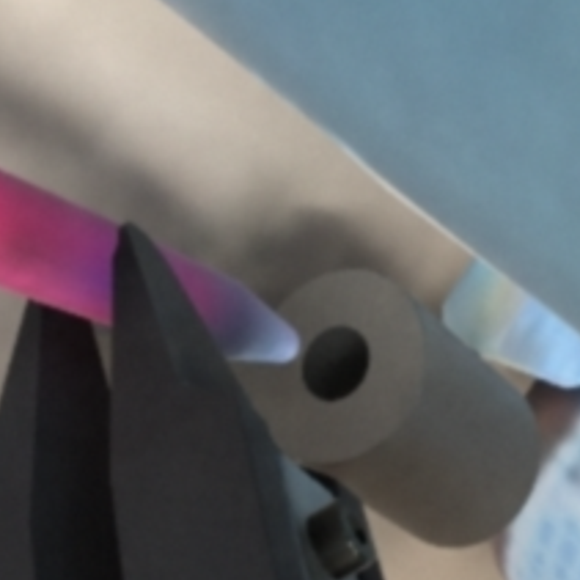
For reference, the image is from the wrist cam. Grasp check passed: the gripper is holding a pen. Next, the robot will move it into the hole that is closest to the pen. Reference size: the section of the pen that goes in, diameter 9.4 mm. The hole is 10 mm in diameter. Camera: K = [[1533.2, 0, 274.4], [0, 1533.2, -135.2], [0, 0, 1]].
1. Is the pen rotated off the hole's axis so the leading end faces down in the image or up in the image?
Up
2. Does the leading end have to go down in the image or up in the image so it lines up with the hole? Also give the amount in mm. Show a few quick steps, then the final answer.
Leading end at (284, 344), hole at (335, 362)
Gap along the axis ≈ 11.7 mm
Pushed straight in, it lands at (326, 375)
Its miss has a component of 15.4 px down in the image
Scale that way ≈ 7.78 px/mm
Offset = 15.4 / 7.78 = 2.0 mm
Answer: Up, 2.0 mm
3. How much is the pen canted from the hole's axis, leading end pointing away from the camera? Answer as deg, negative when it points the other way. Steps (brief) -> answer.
If it were straight, the pen would be seen about 36° from end-on
It's seen about 27° from end-on
Its back end leans 36 - 27 = 9° toward the camera, so its leading end points away from the camera
Answer: 9
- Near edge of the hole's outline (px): (362, 382)
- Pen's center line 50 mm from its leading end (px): (76, 259)
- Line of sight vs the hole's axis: 34°
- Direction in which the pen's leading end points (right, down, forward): [0.42, 0.42, 0.80]
